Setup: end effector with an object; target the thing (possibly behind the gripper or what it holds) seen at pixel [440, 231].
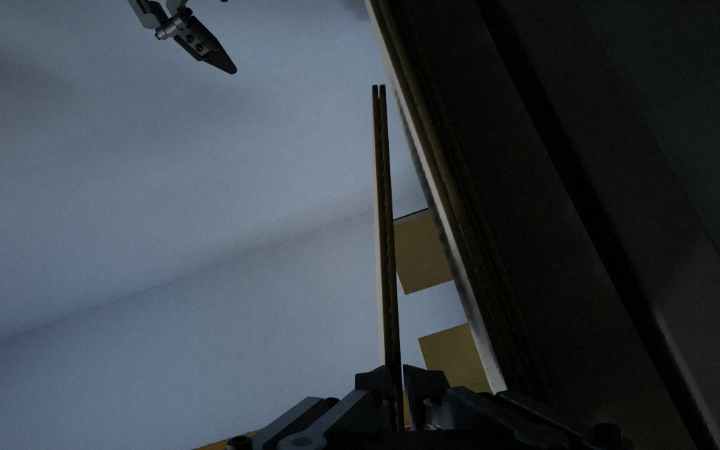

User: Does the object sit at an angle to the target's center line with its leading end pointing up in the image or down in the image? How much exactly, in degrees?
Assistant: 16° down
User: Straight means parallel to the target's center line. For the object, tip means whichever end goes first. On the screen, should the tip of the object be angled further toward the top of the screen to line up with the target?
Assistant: Yes
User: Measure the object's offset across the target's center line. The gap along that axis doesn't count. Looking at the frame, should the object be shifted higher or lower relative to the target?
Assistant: Higher
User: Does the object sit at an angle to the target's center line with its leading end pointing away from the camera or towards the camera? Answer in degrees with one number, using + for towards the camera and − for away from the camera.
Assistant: -8
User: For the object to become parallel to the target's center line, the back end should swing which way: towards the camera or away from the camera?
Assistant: Away
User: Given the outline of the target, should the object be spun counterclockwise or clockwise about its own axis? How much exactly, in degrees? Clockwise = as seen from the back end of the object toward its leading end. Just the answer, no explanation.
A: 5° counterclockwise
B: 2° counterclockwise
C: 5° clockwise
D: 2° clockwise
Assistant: D
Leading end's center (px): [390, 301]
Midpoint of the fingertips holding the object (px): [394, 370]
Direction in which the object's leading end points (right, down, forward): [1.00, -0.04, -0.01]
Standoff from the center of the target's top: 43.0 mm
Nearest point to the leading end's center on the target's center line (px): [372, 254]
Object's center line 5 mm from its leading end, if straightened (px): [382, 303]
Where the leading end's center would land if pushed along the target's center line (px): [456, 279]
